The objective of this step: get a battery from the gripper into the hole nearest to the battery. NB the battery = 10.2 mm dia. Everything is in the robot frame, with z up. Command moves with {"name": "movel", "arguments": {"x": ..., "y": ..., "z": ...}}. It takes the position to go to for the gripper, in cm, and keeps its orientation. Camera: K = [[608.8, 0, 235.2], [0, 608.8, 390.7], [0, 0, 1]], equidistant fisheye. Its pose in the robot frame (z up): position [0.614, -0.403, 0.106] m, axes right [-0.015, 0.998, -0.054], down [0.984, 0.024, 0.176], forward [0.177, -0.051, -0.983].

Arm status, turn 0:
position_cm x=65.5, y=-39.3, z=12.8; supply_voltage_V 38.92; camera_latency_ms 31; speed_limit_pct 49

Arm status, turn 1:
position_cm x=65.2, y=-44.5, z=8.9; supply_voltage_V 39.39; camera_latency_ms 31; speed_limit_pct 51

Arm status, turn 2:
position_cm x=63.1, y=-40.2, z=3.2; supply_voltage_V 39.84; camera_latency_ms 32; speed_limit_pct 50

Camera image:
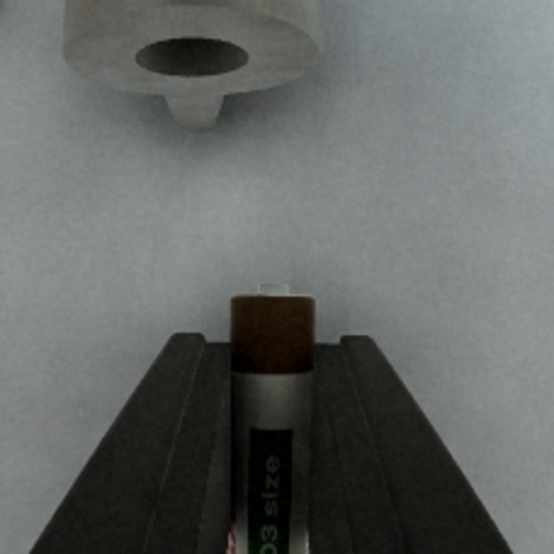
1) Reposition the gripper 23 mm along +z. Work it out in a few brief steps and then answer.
Now at x=63.1, y=-40.2, z=3.2
Move by x=0.0, y=0.0, z=2.3
x: 63.1 + 0.0 = 63.1
y: -40.2 + 0.0 = -40.2
z: 3.2 + 2.3 = 5.5
Answer: {"name": "movel", "arguments": {"x": 63.1, "y": -40.2, "z": 5.5}}
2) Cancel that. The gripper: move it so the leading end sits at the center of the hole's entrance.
{"name": "movel", "arguments": {"x": 60.4, "y": -41.2, "z": 3.5}}
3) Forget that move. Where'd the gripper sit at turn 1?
x=65.2, y=-44.5, z=8.9
